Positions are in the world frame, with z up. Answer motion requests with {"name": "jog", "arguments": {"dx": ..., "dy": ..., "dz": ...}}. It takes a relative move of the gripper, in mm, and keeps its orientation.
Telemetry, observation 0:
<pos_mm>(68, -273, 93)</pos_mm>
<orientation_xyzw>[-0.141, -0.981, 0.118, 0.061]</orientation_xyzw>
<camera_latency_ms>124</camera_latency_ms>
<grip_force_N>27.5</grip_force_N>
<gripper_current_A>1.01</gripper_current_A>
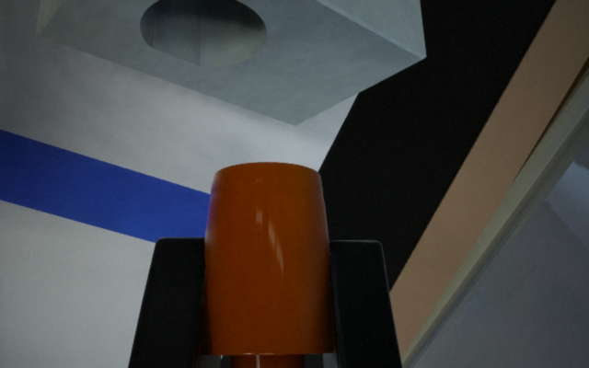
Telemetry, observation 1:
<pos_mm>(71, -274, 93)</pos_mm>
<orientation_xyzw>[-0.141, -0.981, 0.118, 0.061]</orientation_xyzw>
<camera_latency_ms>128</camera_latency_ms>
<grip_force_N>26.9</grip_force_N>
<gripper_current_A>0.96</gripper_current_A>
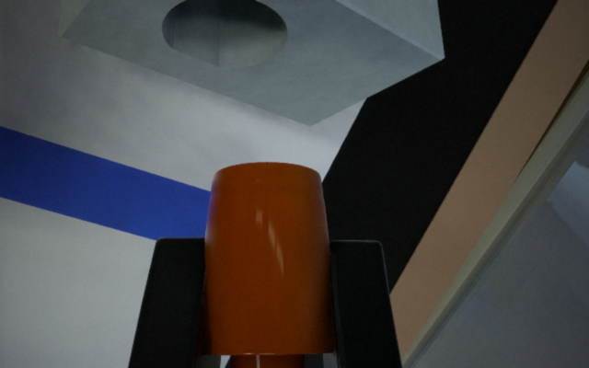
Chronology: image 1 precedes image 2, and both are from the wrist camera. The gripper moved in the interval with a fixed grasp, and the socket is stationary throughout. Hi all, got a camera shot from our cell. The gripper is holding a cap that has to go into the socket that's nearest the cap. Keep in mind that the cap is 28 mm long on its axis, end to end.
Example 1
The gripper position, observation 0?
(68, -273, 93)
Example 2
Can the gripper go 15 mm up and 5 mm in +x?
{"name": "jog", "arguments": {"dx": 5, "dy": 0, "dz": 15}}
